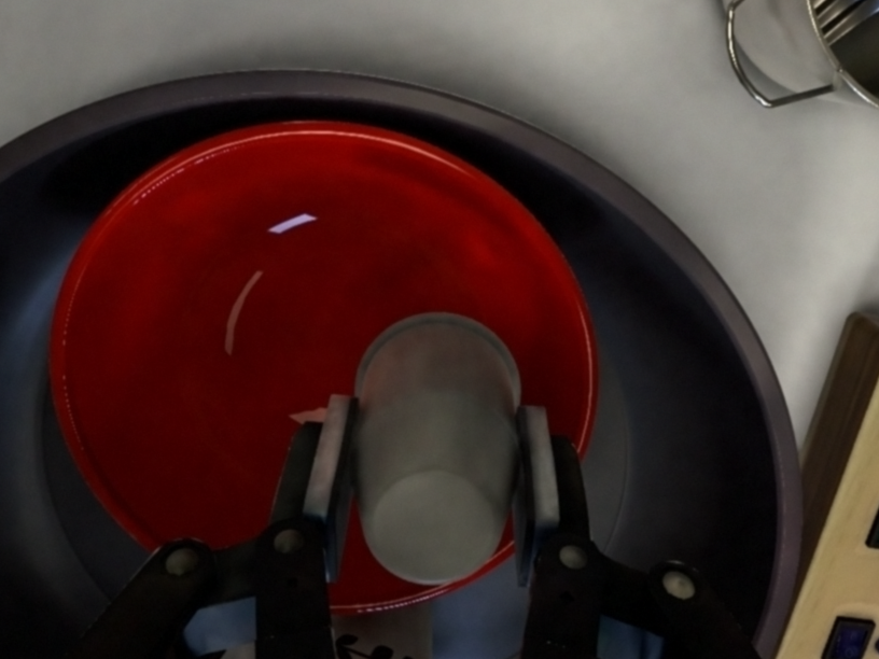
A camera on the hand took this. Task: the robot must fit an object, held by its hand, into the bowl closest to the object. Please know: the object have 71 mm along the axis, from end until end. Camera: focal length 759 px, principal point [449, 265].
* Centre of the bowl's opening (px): [326, 395]
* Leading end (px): [437, 389]
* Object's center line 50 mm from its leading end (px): [434, 475]
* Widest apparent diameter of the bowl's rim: 519 px
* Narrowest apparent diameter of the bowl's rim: 462 px
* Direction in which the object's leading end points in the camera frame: [0.00, -0.22, 0.98]
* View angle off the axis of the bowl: 28°
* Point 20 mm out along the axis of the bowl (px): [315, 429]
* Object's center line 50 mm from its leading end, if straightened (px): [437, 492]
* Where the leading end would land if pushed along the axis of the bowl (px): [438, 374]
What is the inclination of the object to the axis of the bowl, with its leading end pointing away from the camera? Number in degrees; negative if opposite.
5
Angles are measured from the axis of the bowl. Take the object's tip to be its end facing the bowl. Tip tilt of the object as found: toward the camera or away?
As found, the tip is tilted 5° away from the camera.
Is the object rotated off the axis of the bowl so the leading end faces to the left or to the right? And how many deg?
Right, 2°
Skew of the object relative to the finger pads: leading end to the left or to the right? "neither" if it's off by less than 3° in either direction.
neither
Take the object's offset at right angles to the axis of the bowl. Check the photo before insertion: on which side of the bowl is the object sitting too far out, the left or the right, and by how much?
The right, 31.7 mm
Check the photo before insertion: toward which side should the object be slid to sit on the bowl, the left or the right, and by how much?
The left, 31.7 mm
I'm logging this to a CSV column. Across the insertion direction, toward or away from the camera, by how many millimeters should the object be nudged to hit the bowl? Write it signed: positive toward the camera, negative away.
-12.2
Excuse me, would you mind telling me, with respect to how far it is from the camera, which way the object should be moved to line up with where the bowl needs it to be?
Farther from the camera
